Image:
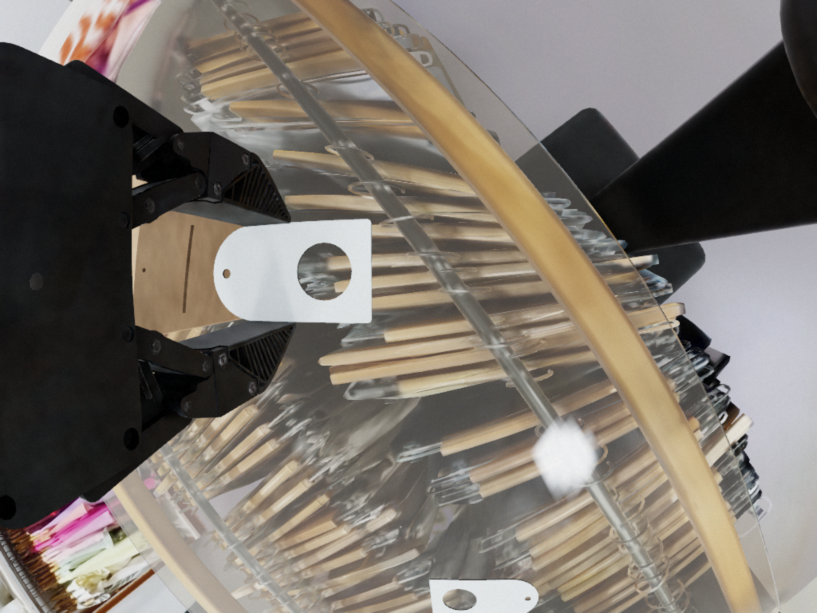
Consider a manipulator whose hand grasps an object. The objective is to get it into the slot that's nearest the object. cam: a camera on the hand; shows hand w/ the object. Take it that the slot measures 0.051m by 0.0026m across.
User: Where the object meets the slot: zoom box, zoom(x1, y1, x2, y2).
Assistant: zoom(90, 80, 430, 420)
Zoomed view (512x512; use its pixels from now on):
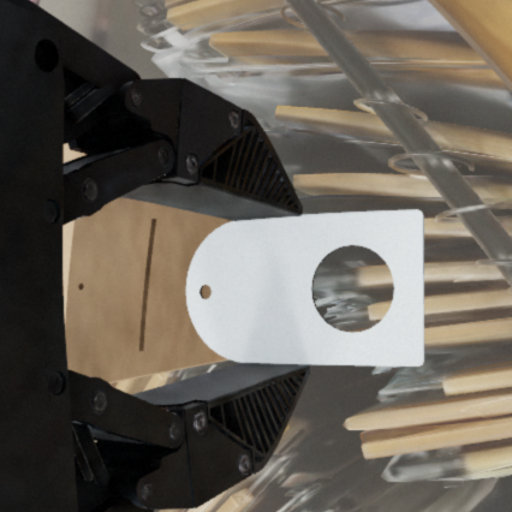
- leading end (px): (186, 292)
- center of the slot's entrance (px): (146, 285)
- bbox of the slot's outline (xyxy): [139, 218, 156, 351]
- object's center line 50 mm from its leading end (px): (310, 289)
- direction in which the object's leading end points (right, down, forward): [-0.99, -0.01, 0.10]
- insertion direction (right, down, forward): [-0.97, -0.18, 0.19]
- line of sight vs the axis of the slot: 46°
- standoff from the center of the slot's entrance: 21.7 mm
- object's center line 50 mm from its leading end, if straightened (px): (302, 314)
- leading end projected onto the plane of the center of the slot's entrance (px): (145, 284)
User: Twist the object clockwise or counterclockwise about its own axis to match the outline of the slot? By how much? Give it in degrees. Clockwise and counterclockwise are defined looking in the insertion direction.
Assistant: 0°
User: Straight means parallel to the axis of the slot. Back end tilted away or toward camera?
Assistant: away
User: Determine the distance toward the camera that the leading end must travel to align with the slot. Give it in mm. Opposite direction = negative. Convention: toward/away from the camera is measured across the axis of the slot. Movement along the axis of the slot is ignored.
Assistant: -0.3
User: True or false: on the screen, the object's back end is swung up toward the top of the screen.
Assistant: True
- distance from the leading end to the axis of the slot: 0.4 mm
